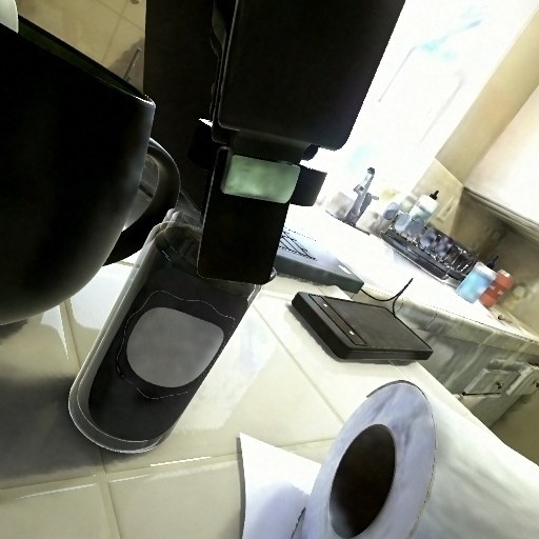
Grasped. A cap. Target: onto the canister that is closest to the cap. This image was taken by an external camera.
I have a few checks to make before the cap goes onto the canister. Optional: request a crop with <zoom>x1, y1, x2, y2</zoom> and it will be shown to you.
<zoom>50, 90, 340, 380</zoom>
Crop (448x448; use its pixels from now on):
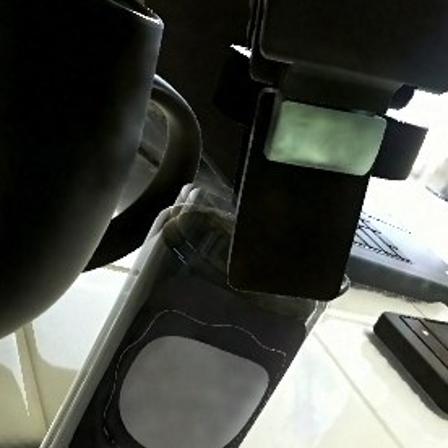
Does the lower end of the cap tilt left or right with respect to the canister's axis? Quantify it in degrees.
9° right
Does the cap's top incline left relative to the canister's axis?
Yes
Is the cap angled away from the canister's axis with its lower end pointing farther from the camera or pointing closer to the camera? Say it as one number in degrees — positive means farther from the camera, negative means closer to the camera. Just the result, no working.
2
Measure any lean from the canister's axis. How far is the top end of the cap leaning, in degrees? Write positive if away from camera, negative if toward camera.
-2°
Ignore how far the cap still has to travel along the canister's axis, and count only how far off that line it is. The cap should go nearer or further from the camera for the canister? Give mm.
Nearer, 1.9 mm.
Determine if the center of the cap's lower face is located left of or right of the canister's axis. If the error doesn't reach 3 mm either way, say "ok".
ok
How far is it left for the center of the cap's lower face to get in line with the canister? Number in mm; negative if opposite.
-0.5
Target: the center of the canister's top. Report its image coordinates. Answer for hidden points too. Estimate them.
[251, 249]
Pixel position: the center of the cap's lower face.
[312, 138]
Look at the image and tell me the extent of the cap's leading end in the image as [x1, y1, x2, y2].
[213, 98, 407, 181]
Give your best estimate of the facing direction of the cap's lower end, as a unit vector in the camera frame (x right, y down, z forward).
[-0.37, 0.87, 0.33]
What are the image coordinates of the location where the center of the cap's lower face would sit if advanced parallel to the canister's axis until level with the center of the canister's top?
[251, 246]
